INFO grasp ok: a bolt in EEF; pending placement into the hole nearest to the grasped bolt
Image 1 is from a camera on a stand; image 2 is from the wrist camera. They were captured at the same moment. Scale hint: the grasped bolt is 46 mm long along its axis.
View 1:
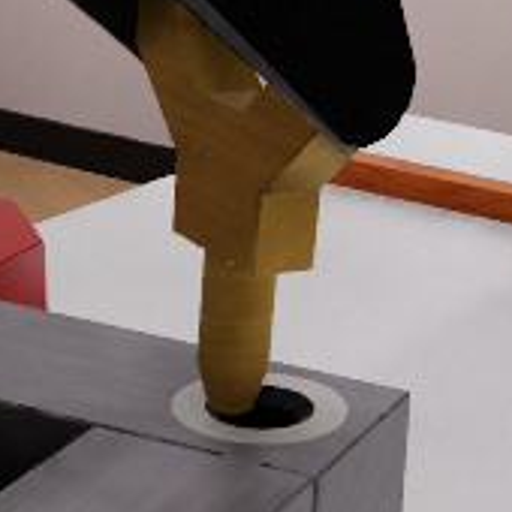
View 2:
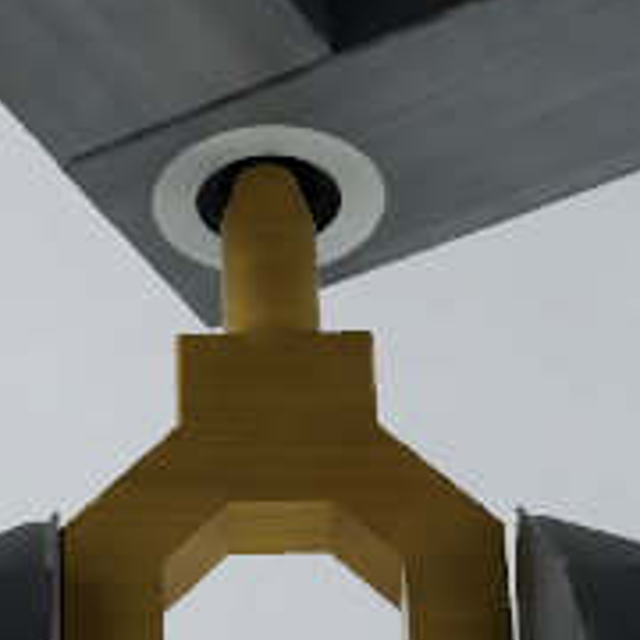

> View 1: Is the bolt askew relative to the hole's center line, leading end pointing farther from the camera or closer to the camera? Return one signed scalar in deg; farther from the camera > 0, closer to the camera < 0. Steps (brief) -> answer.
If it were straight, the bolt would be seen about 66° from end-on
It's seen about 68° from end-on
Its rear end leans 68 - 66 = 2° farther from the camera, so its leading end points closer to the camera
=> -2

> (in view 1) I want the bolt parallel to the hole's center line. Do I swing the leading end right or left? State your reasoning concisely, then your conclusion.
Leading end at (229,407)
20 mm back along its center line: (247,171)
If it were straight, that would be at (233,172)
The difference has a component of 14.3 px right
At about 12.81 px/mm, that's 14.3 / 12.81 = 1.1 mm
Its rear end leans asin(1.1 / 20) = 3° that way, so its leading end points left
=> right

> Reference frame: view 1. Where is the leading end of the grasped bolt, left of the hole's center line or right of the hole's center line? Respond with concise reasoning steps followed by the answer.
Leading end at (229,407), hole at (259,406)
Gap along the axis ≈ 0.8 mm
Pushed straight in, it lands at (229,415)
Its miss has a component of 30.3 px left
Scale that way ≈ 11.85 px/mm
Offset = 30.3 / 11.85 = 2.6 mm
=> left

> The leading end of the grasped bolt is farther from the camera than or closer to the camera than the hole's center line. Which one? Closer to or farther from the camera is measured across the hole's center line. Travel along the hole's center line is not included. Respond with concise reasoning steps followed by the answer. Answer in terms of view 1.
View 1: leading end at (229,407), hole at (259,406)
View 2: leading end at (265,178), hole at (268,201)
Let g be the gap along the axis, d the offset away from view 1's camera, and s the offset to the right in view 1
s ≈ -2.6 mm
In view 1 it looks -0.1 mm out along the axis: 0.91 g + 0.4 d = -0.1
In view 2 it looks -0.1 mm across the axis (right is positive): 0.8 d - 0.6 s = -0.1
Solving: g = 0.8 mm, d = -2.1 mm
=> closer
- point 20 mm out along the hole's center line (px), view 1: (265,176)
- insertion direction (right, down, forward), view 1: [-0.07, 0.87, 0.48]
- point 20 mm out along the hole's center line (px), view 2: (282,457)
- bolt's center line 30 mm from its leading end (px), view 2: (282,595)
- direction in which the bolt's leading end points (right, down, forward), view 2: [-0.01, -0.75, 0.67]
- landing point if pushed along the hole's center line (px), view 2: (265,168)
